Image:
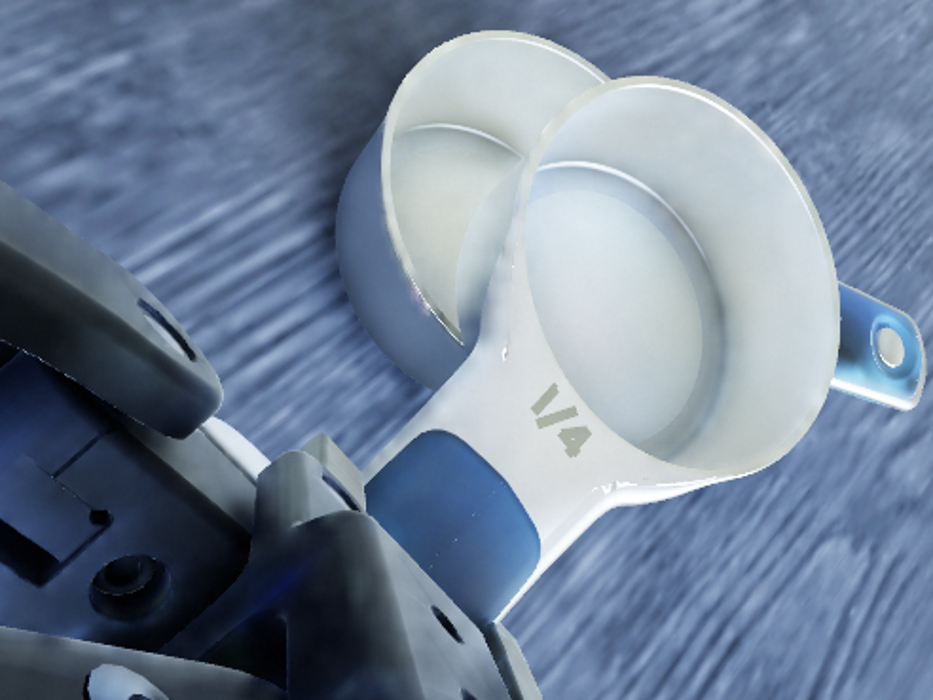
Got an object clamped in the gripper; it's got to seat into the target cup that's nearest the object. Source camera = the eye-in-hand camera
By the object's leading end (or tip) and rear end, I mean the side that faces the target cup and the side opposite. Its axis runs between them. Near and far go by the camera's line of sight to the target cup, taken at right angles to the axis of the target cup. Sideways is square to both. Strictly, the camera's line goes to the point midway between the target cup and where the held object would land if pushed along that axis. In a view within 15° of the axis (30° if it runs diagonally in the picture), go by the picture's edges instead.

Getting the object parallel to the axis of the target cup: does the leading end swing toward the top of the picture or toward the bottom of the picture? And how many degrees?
0 deg
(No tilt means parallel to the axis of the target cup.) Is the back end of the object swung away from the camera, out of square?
No
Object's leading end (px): (598, 318)
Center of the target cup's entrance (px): (552, 210)
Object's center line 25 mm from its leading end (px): (695, 274)
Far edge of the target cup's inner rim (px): (662, 156)
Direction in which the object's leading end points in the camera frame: [-0.51, 0.14, 0.85]
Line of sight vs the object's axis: 38 deg
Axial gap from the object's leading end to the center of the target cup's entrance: 7 mm
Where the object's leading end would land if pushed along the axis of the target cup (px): (572, 329)
